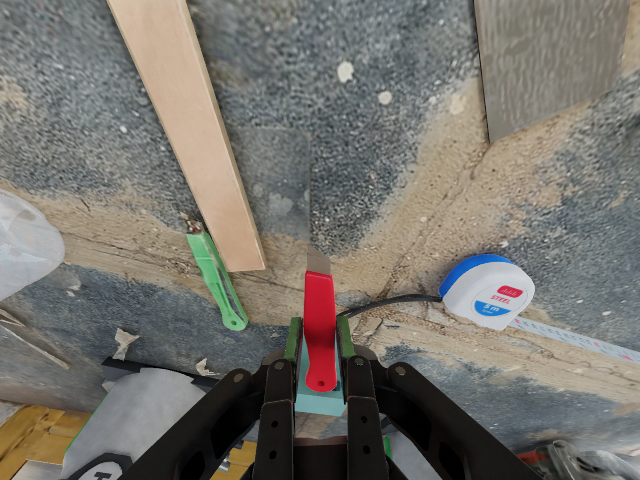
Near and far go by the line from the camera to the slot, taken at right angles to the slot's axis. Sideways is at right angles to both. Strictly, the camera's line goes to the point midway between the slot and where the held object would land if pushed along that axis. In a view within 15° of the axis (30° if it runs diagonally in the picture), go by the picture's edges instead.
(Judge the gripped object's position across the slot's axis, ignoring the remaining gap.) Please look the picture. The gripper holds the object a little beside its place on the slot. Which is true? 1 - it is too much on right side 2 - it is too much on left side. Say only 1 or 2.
2
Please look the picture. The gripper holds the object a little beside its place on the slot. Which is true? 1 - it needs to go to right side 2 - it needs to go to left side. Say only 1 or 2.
1
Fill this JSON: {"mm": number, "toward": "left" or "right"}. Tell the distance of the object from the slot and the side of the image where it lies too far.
{"mm": 2.4, "toward": "left"}
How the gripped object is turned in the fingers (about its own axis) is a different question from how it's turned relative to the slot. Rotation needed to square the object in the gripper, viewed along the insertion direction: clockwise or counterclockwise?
Counterclockwise
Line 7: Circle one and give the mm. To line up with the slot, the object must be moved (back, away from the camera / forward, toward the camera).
Back, away from the camera, 11.6 mm
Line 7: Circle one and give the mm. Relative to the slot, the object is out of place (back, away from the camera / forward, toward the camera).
Forward, toward the camera, 11.6 mm
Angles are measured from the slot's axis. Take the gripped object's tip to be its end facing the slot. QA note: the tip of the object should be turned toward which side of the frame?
Left
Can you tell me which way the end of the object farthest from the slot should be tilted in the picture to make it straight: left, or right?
Right
